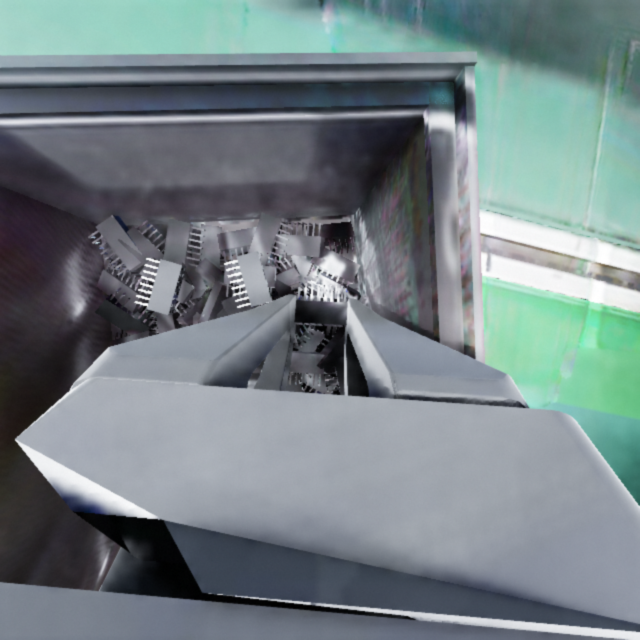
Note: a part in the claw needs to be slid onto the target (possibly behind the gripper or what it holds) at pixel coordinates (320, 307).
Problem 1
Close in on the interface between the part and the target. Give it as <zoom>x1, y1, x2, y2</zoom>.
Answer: <zoom>260, 260, 360, 360</zoom>
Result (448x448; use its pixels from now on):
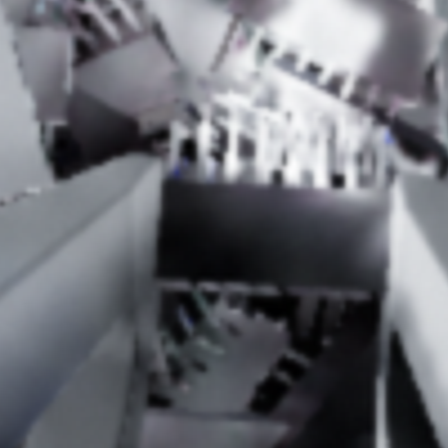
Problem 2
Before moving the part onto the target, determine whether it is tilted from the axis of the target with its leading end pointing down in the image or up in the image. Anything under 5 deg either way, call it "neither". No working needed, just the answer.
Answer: down
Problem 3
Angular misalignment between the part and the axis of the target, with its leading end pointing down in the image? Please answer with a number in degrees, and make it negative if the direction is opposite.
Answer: +12.6
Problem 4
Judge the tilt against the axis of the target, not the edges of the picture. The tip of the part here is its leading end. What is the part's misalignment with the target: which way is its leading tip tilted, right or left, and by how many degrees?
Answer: Right, 13.2 degrees
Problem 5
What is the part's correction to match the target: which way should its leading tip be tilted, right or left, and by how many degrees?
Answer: Left, 13.2 degrees
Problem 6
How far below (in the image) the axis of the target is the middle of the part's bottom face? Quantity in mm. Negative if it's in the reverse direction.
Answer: 0
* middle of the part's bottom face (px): x=279, y=214
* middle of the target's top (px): x=269, y=214
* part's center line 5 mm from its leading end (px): x=270, y=202
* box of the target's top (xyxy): [154, 158, 383, 268]
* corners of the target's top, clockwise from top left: x=160, y=158, x=383, y=175, x=376, y=268, x=154, y=252
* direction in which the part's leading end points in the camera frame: [0.15, 0.16, 0.98]
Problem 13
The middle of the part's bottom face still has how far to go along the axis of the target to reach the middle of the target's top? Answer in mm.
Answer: Can't tell exactly from nearly end-on: probably 6 to 20 mm. A look from the side would help.
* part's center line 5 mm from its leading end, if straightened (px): x=284, y=215
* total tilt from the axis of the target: 18.5 deg
